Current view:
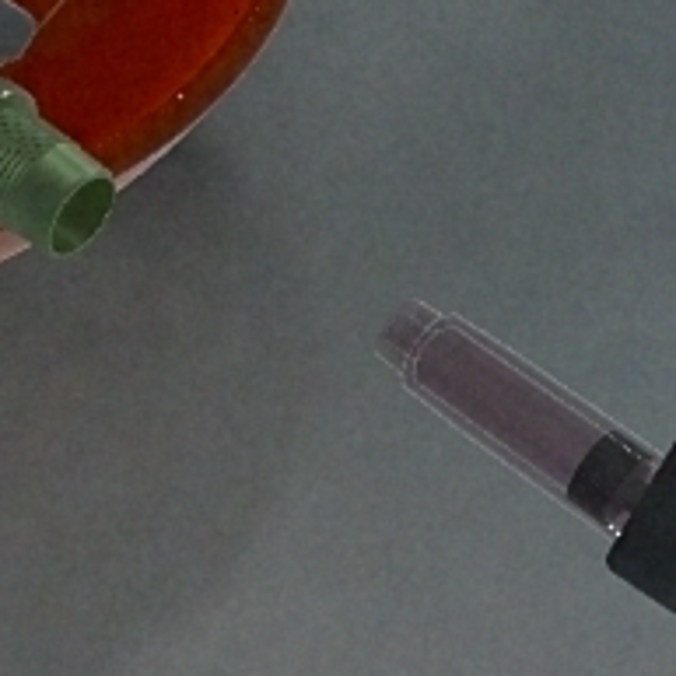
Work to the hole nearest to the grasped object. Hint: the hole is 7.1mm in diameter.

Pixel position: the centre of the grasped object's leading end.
[396, 327]
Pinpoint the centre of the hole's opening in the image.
[82, 215]
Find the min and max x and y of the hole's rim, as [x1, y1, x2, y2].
[50, 177, 113, 254]
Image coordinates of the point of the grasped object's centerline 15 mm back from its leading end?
[544, 432]
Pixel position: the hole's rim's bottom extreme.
[56, 252]
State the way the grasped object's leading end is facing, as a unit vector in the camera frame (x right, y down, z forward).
[-0.77, -0.52, 0.37]
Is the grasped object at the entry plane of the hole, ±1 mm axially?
no
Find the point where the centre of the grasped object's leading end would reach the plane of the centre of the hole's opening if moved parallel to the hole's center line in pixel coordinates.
[161, 165]
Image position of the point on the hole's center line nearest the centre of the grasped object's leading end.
[319, 384]
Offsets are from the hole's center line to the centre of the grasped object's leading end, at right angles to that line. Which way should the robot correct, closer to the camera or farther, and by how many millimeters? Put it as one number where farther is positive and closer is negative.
-6.3 mm
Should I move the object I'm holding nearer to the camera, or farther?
I should move it nearer.
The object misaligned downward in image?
No
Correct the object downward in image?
Yes
